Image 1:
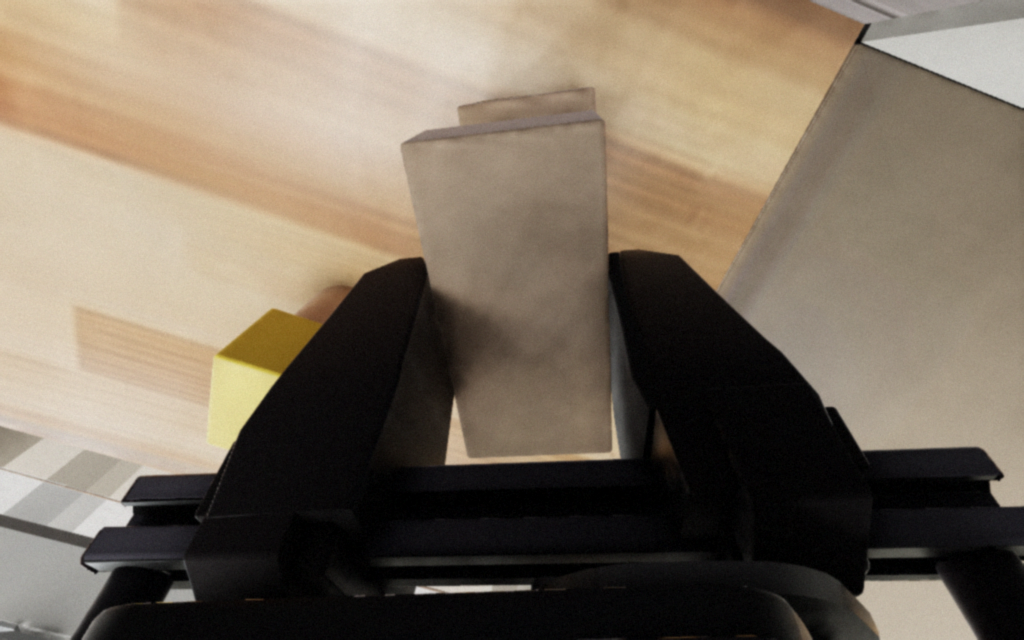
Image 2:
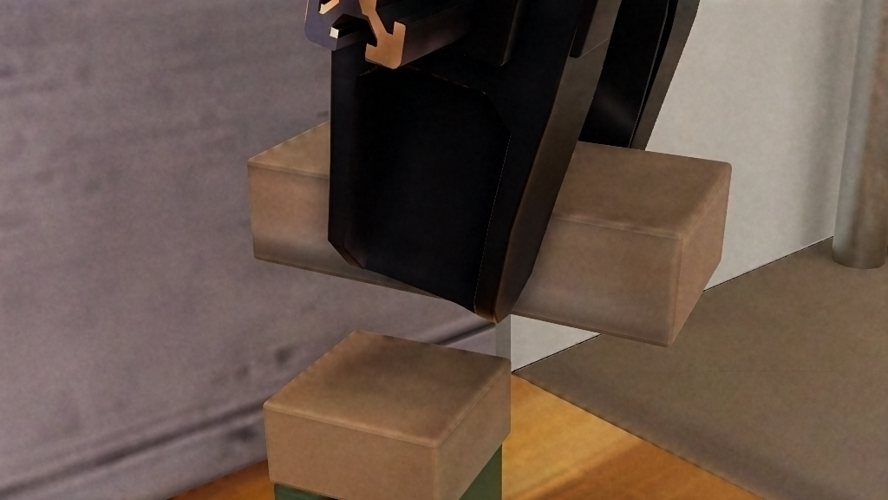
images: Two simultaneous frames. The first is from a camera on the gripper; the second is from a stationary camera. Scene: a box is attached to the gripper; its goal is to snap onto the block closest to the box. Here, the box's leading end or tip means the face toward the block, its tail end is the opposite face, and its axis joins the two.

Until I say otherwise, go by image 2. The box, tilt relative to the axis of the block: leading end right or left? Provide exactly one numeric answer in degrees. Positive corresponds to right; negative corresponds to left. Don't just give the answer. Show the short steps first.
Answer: Leading end at (486, 261)
10 mm back along its center line: (488, 194)
If it were straight, that would be at (486, 193)
The difference has a component of 1.7 px right
At about 7.32 px/mm, that's 1.7 / 7.32 = 0.2 mm
Its tail end leans asin(0.2 / 10) = 1° that way, so its leading end points left
=> -1

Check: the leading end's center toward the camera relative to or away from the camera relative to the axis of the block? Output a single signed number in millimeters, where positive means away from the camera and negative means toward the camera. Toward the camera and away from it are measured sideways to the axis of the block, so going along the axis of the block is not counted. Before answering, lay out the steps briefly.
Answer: Leading end at (486, 261), block at (391, 379)
Gap along the axis ≈ 23.6 mm
Pushed straight on, it lands at (487, 410)
Its miss has a component of 33.5 px toward the camera
Scale that way ≈ 3.16 px/mm
Offset = 33.5 / 3.16 = 10.6 mm
=> -10.6

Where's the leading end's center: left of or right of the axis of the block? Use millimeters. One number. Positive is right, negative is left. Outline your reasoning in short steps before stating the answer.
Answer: Leading end at (486, 261), block at (391, 379)
Gap along the axis ≈ 23.6 mm
Pushed straight on, it lands at (487, 410)
Its miss has a component of 95.1 px right
Scale that way ≈ 6.55 px/mm
Offset = 95.1 / 6.55 = 14.5 mm
=> 14.5

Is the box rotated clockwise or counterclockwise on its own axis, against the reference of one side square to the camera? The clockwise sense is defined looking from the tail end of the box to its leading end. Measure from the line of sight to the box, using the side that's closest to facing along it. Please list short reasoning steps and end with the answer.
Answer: Across its leading end, its midline runs from (306, 226) to (698, 303)
Square to the camera, that would run from (276, 256) to (700, 266)
So it's rolled about 23° clockwise
=> Clockwise

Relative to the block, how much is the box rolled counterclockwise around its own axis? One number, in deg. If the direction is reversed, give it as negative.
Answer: -1

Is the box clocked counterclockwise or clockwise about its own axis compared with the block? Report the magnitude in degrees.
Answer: 1 degree clockwise
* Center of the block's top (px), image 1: (532, 170)
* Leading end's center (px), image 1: (526, 285)
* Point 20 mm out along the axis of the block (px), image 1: (532, 186)
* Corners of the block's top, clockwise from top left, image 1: (454, 105), (597, 85), (603, 229), (477, 243)
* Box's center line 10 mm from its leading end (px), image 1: (523, 309)
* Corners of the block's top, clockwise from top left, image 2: (258, 403), (355, 326), (515, 356), (437, 444)
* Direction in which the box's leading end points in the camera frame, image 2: [0.00, 0.92, 0.40]
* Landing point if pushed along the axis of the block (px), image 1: (527, 248)
